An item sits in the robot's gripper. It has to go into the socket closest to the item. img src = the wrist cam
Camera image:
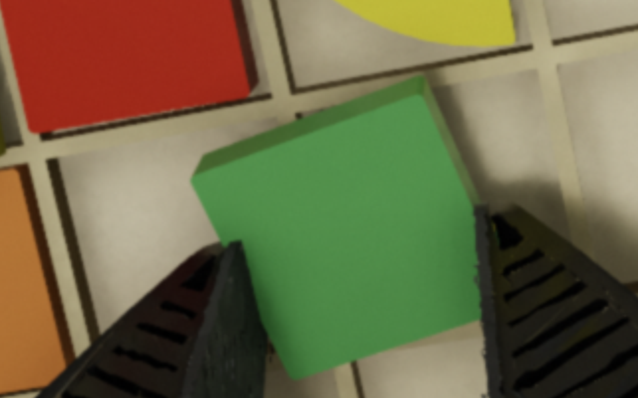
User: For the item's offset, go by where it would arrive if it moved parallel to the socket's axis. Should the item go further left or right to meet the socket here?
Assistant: right
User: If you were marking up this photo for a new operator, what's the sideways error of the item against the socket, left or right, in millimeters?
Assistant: Left, 8.3 mm
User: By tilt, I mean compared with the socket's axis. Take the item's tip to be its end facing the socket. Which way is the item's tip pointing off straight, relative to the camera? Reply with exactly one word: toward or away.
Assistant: toward
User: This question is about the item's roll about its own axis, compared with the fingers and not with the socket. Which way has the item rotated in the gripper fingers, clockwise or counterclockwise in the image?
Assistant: Counterclockwise
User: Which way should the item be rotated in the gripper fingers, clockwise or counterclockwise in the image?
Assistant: Clockwise
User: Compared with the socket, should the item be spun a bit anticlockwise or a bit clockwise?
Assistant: clockwise
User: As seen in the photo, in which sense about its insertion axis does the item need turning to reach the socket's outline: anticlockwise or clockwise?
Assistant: clockwise
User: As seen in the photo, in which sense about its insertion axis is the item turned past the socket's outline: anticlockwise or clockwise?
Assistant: anticlockwise
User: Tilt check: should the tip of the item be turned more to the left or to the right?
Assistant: right
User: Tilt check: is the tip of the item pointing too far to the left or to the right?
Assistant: left
